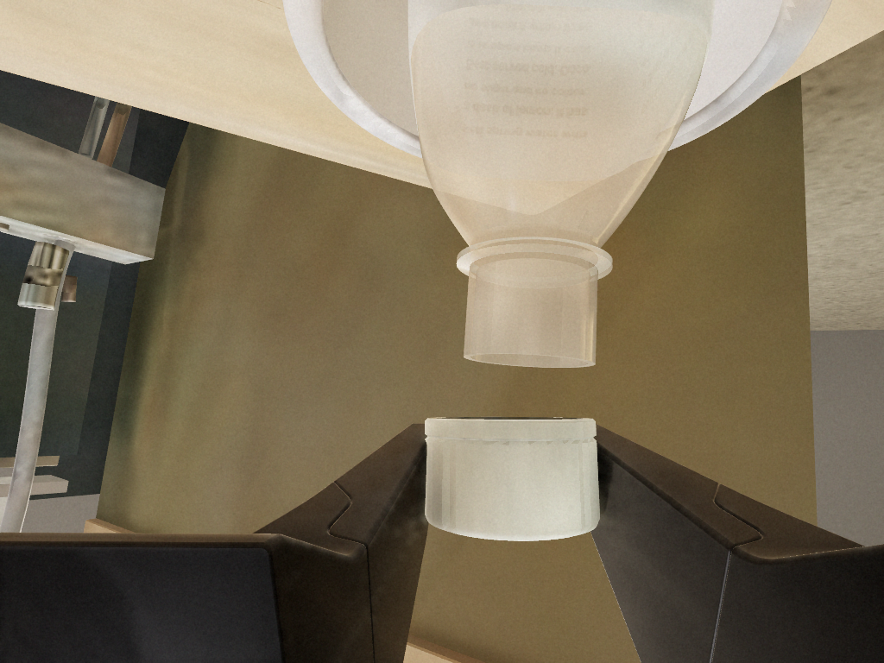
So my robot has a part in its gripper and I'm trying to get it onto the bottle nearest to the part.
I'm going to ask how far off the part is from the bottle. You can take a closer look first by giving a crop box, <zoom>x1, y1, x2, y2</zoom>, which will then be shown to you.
<zoom>340, 330, 630, 620</zoom>
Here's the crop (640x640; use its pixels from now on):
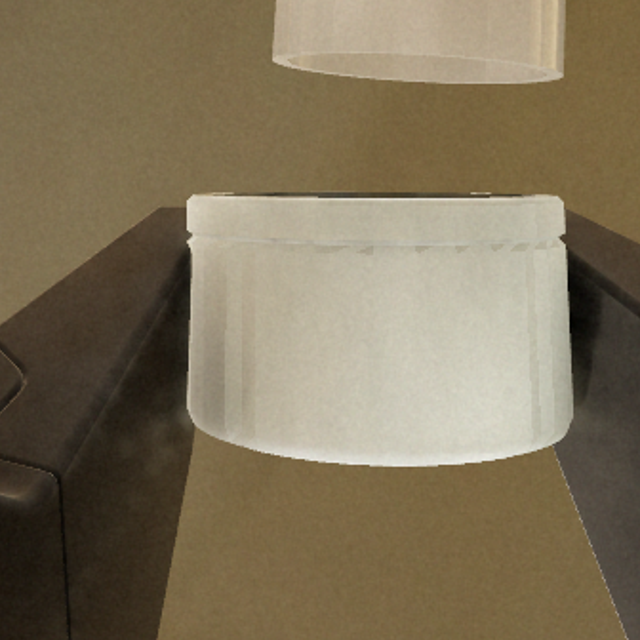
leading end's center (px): (371, 194)
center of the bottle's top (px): (414, 69)
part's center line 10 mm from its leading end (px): (373, 311)
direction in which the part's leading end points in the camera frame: [0.00, -0.99, 0.15]
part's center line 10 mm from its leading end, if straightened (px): (364, 311)
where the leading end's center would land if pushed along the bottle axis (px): (377, 70)

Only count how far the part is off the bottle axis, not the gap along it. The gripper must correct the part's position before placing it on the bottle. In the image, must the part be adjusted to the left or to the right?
To the right

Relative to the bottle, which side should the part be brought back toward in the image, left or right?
Right

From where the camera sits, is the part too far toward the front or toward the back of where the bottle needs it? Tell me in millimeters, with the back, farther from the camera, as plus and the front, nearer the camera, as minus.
+2.4 mm

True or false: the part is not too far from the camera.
False
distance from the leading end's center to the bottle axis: 4.0 mm
